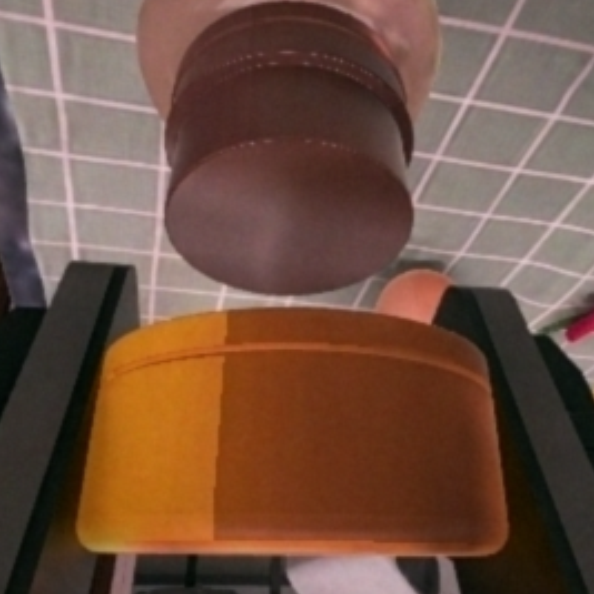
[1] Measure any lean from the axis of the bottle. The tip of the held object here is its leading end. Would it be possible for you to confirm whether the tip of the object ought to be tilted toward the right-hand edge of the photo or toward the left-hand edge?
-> It ought to be tilted toward the left-hand edge.
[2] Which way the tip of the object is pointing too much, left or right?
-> It points too much to the right.
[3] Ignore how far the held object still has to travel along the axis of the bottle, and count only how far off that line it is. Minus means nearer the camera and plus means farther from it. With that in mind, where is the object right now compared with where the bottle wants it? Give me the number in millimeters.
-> -3.6 mm
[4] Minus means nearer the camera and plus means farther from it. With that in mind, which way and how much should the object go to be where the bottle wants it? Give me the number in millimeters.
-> +3.6 mm
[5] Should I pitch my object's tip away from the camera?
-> Yes.
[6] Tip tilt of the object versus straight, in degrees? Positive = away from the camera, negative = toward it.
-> -10°
